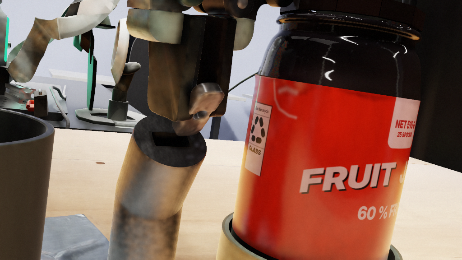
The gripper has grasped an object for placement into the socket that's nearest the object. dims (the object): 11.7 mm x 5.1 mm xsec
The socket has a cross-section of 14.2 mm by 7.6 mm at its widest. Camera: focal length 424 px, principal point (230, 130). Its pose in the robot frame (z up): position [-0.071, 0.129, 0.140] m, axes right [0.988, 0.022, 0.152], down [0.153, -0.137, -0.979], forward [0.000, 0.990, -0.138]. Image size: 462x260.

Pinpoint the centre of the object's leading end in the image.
(183, 131)

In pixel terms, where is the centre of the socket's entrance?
(171, 139)

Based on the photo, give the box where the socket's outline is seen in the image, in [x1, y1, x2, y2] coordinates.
[151, 131, 190, 146]

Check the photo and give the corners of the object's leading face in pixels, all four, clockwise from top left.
(170, 127), (191, 125), (196, 135), (175, 137)

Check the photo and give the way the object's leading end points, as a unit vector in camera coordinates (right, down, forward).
[-0.47, 0.61, 0.64]

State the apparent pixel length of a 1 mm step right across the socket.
2.6

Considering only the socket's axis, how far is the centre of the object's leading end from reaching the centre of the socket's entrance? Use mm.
2.4 mm

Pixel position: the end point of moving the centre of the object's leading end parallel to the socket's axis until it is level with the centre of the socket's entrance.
(181, 135)

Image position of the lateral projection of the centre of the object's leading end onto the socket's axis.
(172, 134)

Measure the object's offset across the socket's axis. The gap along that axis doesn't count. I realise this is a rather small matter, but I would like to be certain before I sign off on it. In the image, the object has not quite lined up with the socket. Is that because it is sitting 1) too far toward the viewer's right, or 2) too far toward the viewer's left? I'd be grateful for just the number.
1

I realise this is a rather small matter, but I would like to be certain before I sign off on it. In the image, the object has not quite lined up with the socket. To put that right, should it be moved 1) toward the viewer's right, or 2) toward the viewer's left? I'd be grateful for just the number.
2

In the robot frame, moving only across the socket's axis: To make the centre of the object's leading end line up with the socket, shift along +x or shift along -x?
-x

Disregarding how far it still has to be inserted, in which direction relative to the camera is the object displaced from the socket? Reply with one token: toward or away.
away

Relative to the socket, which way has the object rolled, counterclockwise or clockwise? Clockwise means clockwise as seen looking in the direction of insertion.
Counterclockwise

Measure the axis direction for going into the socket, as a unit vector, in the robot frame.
[-0.25, 0.48, -0.84]

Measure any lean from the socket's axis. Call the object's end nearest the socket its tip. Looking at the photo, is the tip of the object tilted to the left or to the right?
To the left.

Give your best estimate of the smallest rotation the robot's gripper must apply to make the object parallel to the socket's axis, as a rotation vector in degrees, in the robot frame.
[-6, -7, -2]

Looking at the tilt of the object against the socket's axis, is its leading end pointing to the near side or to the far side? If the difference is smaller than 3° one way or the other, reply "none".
Far side

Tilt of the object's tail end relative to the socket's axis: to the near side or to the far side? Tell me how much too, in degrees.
5.5° to the near side
